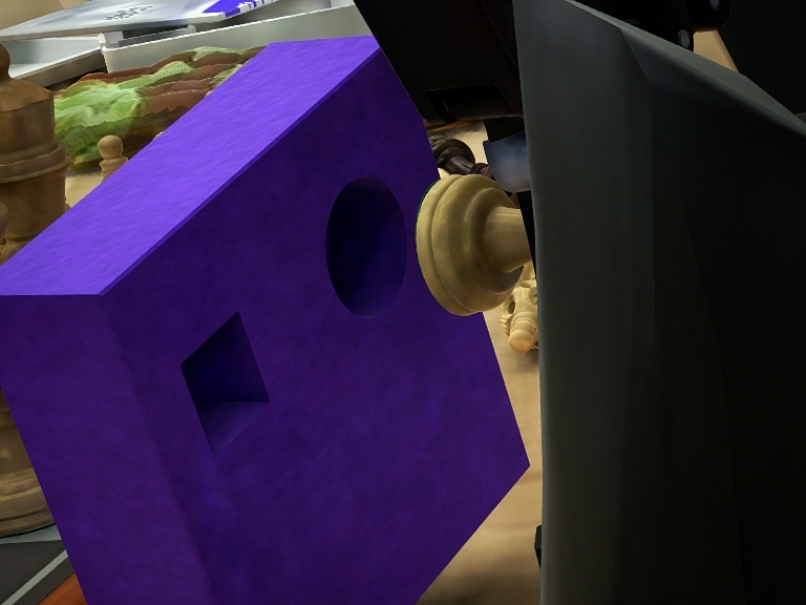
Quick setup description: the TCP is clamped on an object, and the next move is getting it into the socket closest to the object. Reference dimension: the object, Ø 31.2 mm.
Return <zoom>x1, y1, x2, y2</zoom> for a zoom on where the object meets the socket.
<zoom>190, 80, 530, 420</zoom>
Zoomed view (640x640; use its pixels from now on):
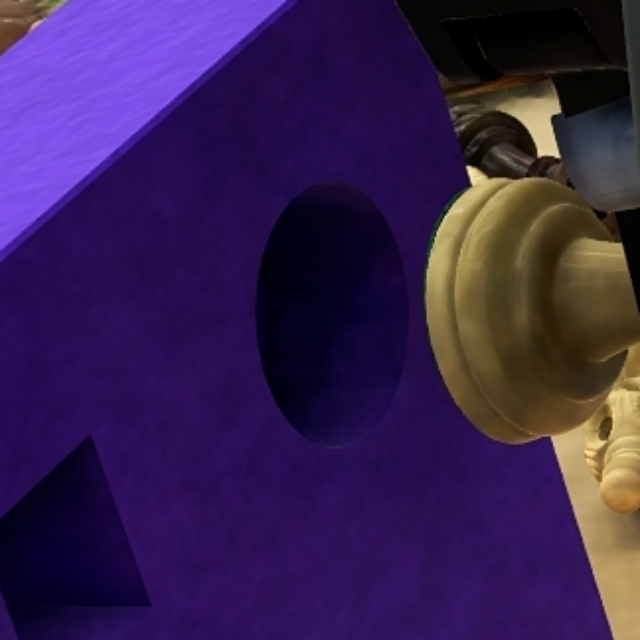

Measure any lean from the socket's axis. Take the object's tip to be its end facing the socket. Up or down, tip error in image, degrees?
Down 5°

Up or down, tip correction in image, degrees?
Up 5°

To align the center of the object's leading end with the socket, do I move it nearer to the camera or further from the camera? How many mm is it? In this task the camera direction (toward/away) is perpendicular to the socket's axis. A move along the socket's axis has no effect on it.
0 mm

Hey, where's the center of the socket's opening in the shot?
x=333, y=313

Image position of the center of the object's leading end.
x=497, y=311

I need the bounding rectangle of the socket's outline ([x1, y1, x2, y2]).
[255, 180, 408, 448]

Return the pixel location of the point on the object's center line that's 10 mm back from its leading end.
x=568, y=302

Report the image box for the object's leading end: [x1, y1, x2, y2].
[420, 180, 570, 444]

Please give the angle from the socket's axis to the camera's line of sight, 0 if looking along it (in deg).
55°

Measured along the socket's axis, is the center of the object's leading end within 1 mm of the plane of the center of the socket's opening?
no

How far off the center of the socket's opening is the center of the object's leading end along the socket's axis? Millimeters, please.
23 mm

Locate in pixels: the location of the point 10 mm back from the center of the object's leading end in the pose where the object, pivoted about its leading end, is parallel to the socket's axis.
x=569, y=310

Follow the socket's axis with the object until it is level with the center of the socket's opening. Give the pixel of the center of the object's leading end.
x=334, y=315

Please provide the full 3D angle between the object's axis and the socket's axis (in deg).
5°
